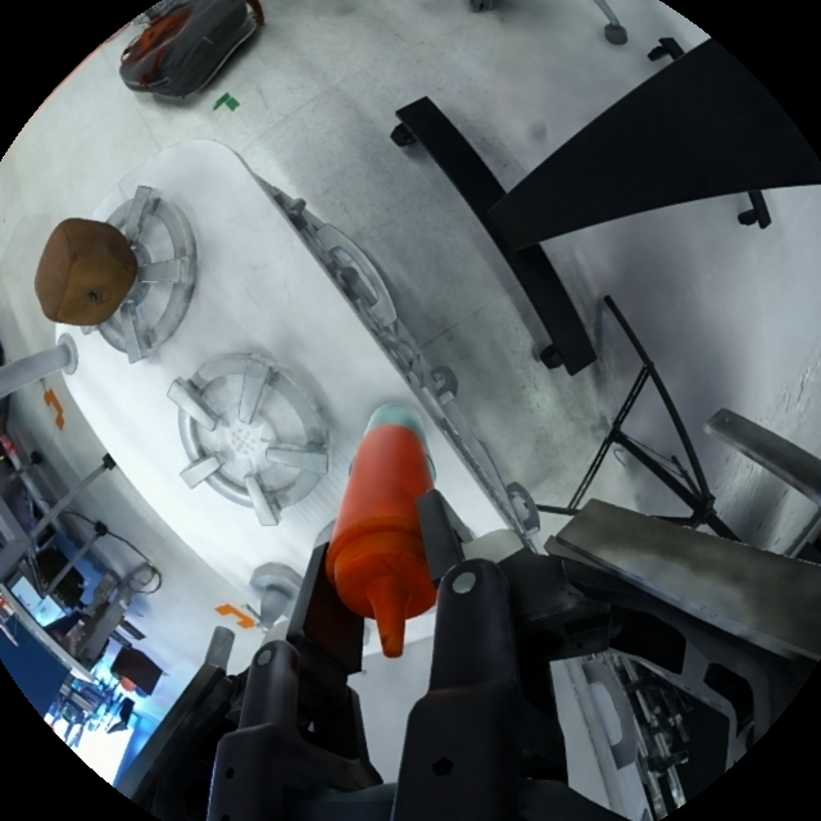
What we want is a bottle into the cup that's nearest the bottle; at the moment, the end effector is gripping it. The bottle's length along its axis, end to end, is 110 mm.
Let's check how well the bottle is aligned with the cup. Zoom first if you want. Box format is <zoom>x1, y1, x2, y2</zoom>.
<zoom>200, 250, 620, 670</zoom>
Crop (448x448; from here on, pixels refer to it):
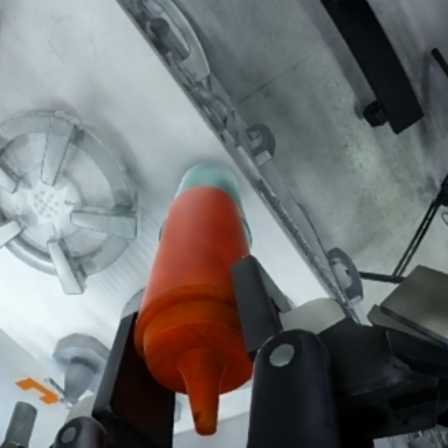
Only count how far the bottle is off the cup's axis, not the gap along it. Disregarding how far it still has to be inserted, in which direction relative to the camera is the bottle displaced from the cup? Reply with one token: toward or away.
toward
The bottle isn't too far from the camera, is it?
No, it isn't.
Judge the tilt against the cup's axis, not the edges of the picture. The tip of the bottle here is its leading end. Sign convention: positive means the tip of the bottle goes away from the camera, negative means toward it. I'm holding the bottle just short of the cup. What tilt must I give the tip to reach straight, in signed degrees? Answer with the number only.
-6
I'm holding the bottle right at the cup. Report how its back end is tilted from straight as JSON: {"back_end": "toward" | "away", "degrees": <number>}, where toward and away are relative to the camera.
{"back_end": "toward", "degrees": 6}
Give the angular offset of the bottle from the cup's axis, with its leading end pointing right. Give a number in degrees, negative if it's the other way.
-2
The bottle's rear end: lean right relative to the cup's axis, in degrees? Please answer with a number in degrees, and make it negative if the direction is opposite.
2
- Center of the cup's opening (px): (205, 243)
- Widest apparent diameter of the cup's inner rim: 89 px
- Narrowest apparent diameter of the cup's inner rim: 75 px
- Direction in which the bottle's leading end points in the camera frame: [-0.05, -0.25, 0.97]
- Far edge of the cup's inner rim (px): (202, 278)
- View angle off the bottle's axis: 22 deg
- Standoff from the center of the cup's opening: 6.1 mm
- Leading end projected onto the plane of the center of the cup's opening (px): (204, 213)
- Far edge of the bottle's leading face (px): (201, 252)
